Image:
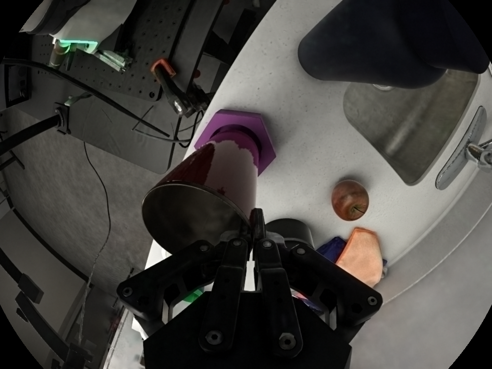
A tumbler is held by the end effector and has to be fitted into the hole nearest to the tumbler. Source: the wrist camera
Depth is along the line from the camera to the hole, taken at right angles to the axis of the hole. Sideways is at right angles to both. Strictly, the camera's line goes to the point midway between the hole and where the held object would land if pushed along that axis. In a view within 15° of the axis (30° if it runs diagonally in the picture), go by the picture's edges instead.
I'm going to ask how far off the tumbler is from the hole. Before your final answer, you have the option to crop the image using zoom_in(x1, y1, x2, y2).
zoom_in(150, 90, 320, 260)
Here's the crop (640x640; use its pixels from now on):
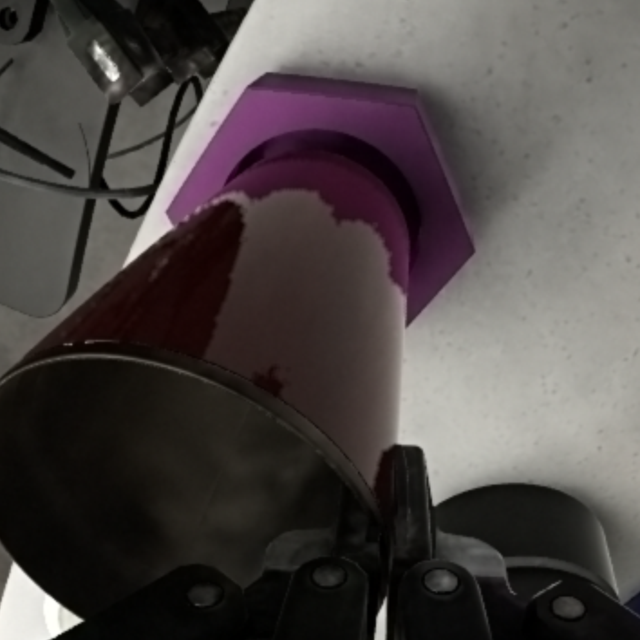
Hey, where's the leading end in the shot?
(311, 242)
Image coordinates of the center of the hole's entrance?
(317, 230)
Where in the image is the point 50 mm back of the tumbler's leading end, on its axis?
(276, 311)
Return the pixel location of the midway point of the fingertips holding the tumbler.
(383, 481)
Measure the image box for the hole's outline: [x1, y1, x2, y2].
[216, 129, 420, 321]
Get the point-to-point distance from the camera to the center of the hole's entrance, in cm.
25.3 cm
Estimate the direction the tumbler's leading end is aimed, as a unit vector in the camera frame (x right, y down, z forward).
[0.15, -0.54, 0.83]
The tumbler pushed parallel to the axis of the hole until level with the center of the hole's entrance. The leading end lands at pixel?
(313, 238)
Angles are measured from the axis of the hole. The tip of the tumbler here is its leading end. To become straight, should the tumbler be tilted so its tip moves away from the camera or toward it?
It should be tilted so its tip moves away from the camera.
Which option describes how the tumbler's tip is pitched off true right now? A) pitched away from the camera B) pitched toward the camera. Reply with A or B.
B
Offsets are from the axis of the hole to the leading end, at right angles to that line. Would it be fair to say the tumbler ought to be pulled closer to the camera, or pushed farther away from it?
pulled
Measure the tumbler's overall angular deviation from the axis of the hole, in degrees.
4°
